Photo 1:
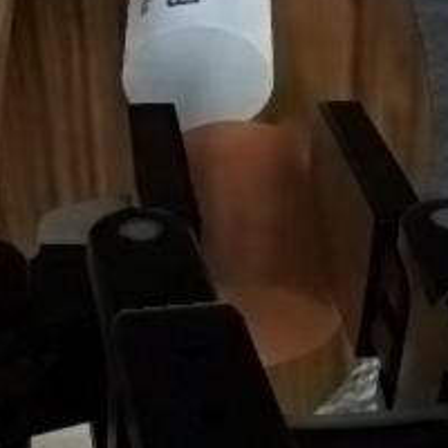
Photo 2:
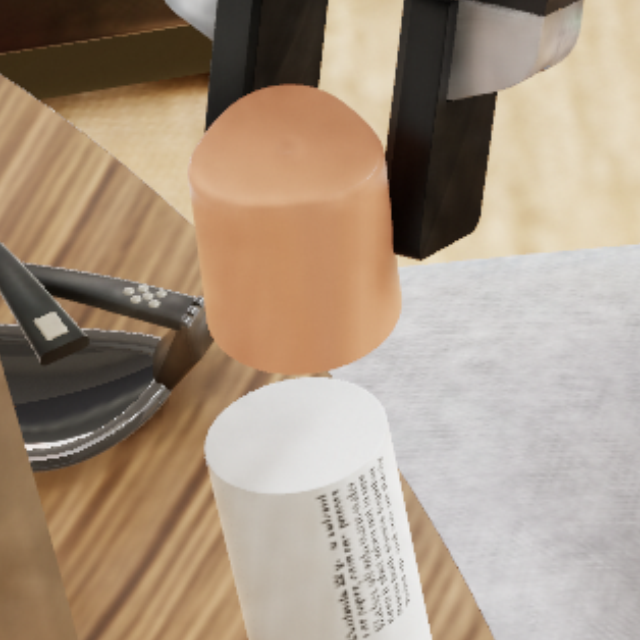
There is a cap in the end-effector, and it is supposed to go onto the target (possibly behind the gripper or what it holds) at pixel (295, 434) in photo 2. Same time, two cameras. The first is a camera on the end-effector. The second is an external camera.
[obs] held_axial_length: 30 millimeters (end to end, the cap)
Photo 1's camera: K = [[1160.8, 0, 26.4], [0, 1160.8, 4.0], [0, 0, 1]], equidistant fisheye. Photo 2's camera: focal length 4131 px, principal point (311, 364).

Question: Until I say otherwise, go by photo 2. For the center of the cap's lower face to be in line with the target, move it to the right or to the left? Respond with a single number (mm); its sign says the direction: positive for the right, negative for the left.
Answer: -5
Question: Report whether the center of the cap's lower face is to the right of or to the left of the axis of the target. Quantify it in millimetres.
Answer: right, 5 mm
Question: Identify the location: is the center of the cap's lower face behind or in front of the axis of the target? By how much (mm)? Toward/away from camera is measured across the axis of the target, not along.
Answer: in front, 2 mm
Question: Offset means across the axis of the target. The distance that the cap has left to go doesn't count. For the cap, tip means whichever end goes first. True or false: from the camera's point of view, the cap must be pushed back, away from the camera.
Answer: True
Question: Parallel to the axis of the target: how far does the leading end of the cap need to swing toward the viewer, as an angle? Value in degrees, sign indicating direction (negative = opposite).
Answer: 6
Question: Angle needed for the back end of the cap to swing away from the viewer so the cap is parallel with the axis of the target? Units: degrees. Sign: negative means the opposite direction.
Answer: 6
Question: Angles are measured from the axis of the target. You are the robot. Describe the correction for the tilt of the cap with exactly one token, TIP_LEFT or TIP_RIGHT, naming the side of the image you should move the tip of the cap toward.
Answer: TIP_RIGHT
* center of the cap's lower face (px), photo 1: (226, 175)
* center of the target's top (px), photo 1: (197, 82)
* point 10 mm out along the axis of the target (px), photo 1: (196, 123)
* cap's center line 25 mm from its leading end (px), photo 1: (242, 305)
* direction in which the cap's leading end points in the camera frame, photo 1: [0.01, -0.68, 0.73]
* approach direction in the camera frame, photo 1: [0.13, -0.65, 0.75]
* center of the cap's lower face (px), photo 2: (304, 309)
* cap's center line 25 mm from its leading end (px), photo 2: (288, 173)
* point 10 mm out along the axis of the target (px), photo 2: (283, 379)
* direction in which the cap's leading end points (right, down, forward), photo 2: [0.09, 0.74, 0.67]
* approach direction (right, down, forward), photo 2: [0.17, 0.79, 0.59]
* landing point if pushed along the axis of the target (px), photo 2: (331, 434)
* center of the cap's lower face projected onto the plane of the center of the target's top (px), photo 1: (227, 78)
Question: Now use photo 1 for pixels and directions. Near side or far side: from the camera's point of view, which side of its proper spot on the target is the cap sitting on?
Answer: Near side
